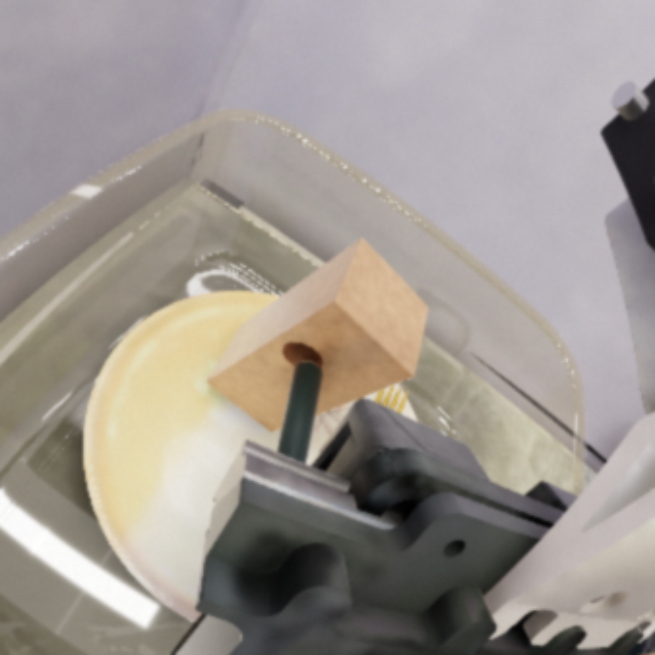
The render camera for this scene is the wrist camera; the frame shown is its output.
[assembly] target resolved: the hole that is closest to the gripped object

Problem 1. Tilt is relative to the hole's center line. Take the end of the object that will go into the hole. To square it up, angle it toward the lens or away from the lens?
Toward the lens

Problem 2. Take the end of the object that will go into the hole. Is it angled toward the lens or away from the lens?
Away from the lens

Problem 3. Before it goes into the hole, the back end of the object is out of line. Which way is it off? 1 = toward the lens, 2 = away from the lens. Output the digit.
1

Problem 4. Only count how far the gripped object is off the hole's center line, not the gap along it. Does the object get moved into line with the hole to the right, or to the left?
left

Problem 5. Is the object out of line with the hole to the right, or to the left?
right

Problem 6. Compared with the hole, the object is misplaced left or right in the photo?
Right

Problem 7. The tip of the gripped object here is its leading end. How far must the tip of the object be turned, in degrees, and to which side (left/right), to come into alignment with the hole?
9 degrees, right
